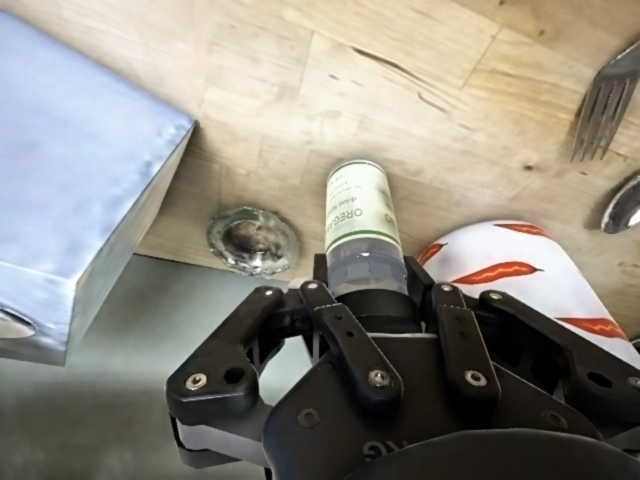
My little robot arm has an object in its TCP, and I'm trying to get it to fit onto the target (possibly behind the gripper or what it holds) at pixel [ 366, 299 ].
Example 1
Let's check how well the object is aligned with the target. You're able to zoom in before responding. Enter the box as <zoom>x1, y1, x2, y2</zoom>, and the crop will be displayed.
<zoom>280, 240, 440, 400</zoom>
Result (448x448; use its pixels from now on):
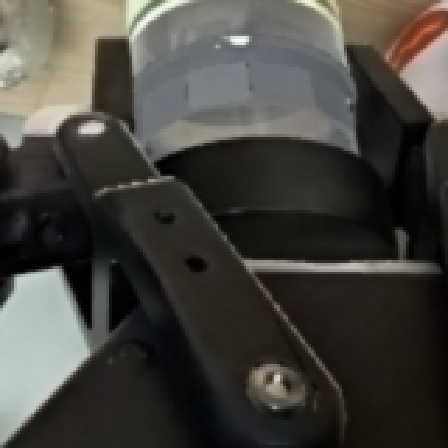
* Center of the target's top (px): (243, 165)
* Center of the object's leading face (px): (249, 205)
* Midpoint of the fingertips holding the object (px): (227, 78)
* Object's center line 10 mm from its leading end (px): (255, 255)
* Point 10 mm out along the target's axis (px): (248, 213)
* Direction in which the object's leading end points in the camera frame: [0.00, -0.75, 0.66]
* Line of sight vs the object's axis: 64°

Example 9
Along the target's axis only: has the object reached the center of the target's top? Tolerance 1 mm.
No
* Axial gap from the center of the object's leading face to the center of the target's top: 6.7 mm
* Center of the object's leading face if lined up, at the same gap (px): (246, 196)
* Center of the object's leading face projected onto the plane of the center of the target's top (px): (245, 174)

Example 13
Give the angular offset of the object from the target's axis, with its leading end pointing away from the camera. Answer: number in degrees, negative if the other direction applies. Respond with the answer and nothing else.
-1

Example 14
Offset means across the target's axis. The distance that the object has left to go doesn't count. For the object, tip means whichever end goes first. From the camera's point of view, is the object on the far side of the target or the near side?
The far side

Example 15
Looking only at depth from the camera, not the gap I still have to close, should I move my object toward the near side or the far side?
Toward the near side.
